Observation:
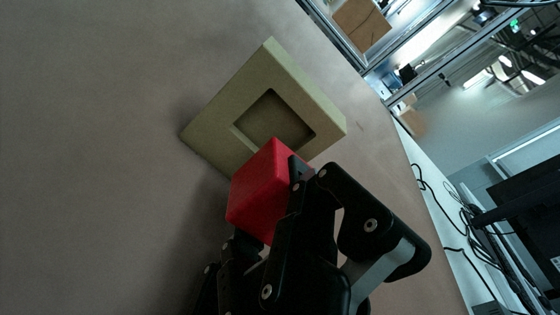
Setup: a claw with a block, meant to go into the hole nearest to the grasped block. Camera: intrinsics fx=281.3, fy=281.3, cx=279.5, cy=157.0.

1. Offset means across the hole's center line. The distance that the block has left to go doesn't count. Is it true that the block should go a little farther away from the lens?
No
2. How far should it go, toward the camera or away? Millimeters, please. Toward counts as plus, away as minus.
+24 mm
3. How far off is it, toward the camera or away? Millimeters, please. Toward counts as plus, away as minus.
-24 mm
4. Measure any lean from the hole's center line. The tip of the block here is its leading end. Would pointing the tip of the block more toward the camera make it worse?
No
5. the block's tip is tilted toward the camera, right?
no
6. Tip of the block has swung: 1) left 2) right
1
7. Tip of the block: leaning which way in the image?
Left
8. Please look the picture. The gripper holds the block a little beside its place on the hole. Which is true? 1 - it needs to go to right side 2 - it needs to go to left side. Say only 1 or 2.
2
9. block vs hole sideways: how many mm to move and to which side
14 mm, left
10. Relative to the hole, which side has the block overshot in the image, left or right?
Right
